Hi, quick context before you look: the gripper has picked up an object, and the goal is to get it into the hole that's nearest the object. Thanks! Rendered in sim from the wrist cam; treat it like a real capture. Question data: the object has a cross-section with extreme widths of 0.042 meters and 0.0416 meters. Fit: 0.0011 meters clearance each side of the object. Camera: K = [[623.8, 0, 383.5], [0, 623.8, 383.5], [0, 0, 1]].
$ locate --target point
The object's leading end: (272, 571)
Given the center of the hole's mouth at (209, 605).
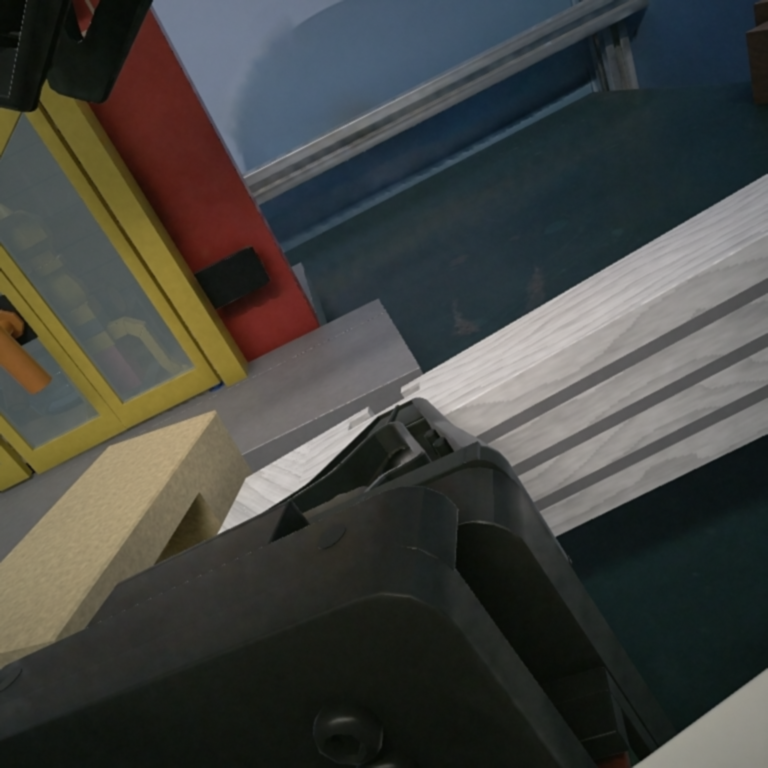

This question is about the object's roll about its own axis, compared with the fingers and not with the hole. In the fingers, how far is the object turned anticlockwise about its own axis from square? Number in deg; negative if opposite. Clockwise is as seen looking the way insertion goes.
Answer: -1
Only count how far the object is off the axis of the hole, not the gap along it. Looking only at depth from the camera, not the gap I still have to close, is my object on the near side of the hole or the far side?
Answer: It's on the far side.
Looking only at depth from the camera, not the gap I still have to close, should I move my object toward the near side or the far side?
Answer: Toward the near side.
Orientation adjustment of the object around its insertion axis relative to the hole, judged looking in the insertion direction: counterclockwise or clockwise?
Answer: counterclockwise
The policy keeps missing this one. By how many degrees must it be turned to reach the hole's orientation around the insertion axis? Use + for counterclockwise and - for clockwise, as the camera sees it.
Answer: 4°
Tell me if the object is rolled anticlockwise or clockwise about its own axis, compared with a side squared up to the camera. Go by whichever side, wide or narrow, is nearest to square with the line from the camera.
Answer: anticlockwise
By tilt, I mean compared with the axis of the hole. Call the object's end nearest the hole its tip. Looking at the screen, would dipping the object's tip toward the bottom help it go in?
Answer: No
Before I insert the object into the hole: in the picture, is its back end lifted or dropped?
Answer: Lifted
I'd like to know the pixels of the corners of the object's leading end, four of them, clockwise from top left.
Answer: (245, 478), (325, 576), (303, 681), (201, 565)
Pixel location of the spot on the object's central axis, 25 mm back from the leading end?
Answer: (346, 532)
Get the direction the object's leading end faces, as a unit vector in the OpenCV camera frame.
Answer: [-0.84, 0.49, 0.23]
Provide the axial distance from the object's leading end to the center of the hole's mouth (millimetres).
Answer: 14.6
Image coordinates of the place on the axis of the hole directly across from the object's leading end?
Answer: (256, 593)
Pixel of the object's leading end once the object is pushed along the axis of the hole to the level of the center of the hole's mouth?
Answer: (227, 582)
